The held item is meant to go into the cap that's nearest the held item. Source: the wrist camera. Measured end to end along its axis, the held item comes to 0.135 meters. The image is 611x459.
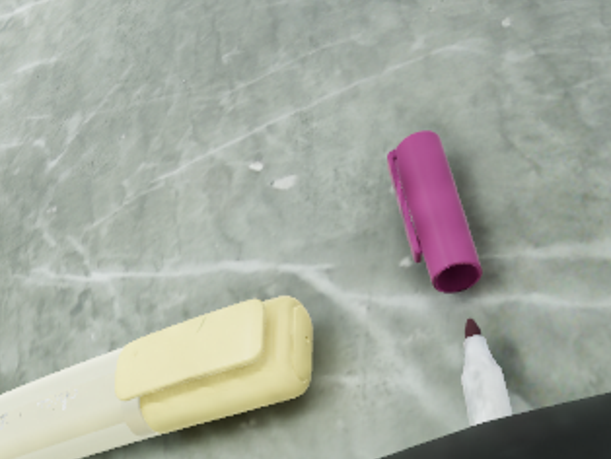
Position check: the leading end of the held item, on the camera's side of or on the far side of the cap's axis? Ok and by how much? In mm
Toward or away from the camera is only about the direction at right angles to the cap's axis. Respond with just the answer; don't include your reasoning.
3.2 mm to the camera's side

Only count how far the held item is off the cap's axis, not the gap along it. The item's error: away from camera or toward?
Toward the camera.

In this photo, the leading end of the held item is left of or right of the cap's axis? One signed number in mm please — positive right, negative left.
-0.1

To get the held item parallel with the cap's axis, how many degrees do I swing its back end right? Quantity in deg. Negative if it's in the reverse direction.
+4

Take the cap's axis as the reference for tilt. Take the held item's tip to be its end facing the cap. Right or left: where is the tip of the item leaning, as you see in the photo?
right

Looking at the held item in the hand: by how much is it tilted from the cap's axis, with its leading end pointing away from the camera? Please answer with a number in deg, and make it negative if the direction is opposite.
+3

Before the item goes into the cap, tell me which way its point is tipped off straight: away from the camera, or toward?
Away
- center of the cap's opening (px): (457, 277)
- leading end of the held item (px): (469, 319)
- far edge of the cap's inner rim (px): (461, 289)
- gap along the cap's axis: 13.0 mm
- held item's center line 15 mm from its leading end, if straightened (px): (489, 381)
